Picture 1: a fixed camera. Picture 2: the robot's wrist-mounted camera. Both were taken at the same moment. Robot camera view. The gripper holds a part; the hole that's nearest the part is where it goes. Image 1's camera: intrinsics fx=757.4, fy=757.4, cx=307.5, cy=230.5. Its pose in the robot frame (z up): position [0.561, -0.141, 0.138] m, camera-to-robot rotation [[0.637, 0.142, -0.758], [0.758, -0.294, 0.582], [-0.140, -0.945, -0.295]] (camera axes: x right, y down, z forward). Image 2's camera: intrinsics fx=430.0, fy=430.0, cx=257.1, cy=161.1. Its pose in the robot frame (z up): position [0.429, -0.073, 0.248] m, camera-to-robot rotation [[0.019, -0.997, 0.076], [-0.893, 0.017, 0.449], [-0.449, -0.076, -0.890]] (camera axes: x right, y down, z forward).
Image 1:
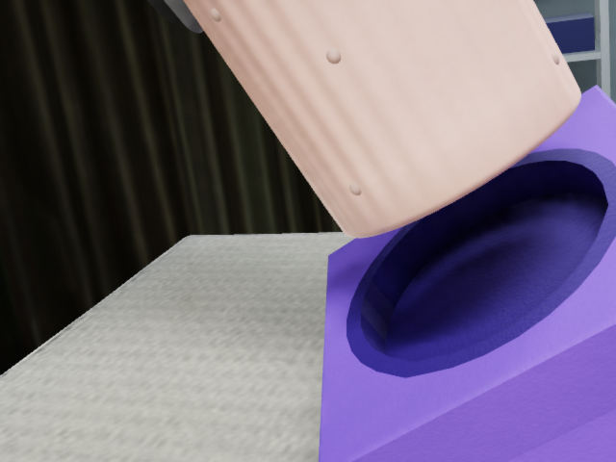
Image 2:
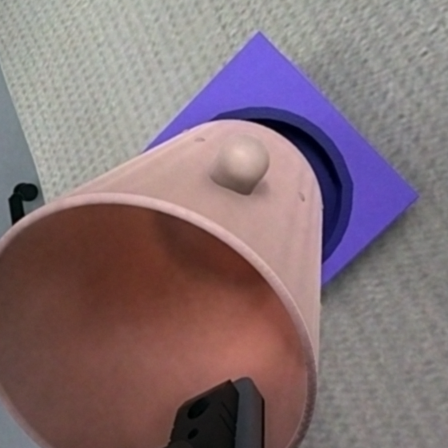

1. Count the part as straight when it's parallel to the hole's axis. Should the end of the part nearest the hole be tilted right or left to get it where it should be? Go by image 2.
left
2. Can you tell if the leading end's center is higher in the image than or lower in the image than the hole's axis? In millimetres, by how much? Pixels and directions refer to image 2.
3.8 mm higher
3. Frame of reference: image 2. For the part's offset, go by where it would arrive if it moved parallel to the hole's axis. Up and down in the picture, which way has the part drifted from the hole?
Up
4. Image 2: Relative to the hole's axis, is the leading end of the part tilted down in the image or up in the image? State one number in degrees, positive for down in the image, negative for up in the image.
-6.9
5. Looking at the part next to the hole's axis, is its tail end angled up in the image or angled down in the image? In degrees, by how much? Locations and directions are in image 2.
6.9 degrees down
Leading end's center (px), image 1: [458, 165]
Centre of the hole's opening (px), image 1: [473, 253]
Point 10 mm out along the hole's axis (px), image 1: [454, 228]
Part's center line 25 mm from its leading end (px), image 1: [412, 89]
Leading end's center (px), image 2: [235, 204]
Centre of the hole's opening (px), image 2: [260, 199]
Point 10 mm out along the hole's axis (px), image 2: [260, 204]
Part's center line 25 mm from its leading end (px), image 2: [220, 228]
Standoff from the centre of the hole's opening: 23.4 mm
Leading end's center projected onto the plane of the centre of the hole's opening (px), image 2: [237, 192]
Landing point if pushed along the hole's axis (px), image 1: [502, 225]
